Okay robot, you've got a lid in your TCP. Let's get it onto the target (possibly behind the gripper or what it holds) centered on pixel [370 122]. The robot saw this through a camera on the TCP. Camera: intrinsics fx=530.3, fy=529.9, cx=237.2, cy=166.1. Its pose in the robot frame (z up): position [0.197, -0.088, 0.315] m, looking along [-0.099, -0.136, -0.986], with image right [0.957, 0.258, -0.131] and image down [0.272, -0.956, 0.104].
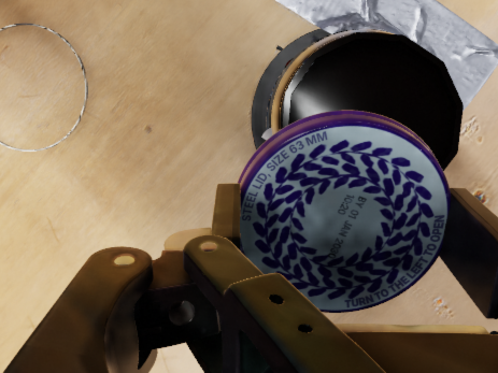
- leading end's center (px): (338, 212)
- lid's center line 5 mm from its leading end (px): (341, 219)
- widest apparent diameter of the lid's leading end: 216 px
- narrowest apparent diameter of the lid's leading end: 188 px
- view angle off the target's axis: 6.5°
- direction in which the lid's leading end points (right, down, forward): [0.00, -0.38, 0.93]

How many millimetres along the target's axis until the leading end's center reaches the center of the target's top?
Hard to tell from nearly end-on: probably 1 to 20 mm. A side view would settle it.
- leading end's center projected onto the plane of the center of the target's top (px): (335, 204)
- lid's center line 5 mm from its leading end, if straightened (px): (339, 215)

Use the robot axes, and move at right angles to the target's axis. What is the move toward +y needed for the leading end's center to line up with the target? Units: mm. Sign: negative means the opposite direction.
29.9

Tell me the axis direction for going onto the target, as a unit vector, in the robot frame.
[0.00, 0.00, -1.00]

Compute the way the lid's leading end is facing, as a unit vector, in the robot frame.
[-0.20, 0.24, -0.95]

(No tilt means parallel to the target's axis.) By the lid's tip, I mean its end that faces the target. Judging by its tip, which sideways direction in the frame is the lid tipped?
Left

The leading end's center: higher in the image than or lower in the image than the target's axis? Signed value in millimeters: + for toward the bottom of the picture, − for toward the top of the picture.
28.1

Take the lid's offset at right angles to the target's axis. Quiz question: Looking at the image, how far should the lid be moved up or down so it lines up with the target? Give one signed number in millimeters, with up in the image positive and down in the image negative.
+28.1 mm

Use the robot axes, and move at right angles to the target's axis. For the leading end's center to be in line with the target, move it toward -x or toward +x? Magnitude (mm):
+x, 3.0 mm

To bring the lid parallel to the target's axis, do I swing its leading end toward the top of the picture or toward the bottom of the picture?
down

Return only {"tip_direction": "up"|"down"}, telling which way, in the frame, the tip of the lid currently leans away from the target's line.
{"tip_direction": "up"}
